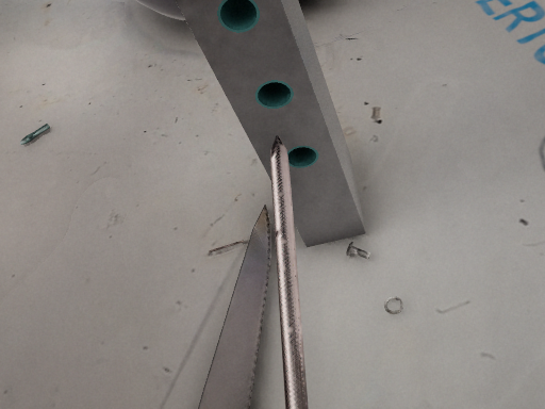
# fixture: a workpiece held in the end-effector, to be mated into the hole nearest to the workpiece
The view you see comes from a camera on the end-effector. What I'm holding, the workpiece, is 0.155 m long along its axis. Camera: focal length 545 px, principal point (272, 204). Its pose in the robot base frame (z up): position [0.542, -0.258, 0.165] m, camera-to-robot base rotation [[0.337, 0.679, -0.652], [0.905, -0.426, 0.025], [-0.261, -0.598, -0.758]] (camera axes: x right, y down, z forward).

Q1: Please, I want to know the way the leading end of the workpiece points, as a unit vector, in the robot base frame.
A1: [-0.91, 0.35, 0.22]
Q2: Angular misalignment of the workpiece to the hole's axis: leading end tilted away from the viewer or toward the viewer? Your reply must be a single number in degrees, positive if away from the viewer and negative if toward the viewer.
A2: -13
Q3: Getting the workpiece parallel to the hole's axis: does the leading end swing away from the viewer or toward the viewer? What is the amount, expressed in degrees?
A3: away, 13°
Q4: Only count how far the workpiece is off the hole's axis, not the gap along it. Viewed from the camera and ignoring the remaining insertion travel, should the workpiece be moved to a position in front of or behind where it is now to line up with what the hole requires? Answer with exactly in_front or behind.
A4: in_front
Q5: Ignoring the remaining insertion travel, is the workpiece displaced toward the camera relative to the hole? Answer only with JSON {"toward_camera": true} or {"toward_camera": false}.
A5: {"toward_camera": false}
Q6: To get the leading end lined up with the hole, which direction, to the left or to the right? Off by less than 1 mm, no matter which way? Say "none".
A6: none
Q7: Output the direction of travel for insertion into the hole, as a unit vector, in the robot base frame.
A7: [-0.95, 0.30, 0.00]
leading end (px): (277, 136)
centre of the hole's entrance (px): (274, 95)
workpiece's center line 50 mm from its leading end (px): (290, 335)
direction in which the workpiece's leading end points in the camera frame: [-0.05, -0.90, 0.43]
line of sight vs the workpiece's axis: 57°
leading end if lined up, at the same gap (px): (277, 130)
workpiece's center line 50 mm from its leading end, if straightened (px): (291, 315)
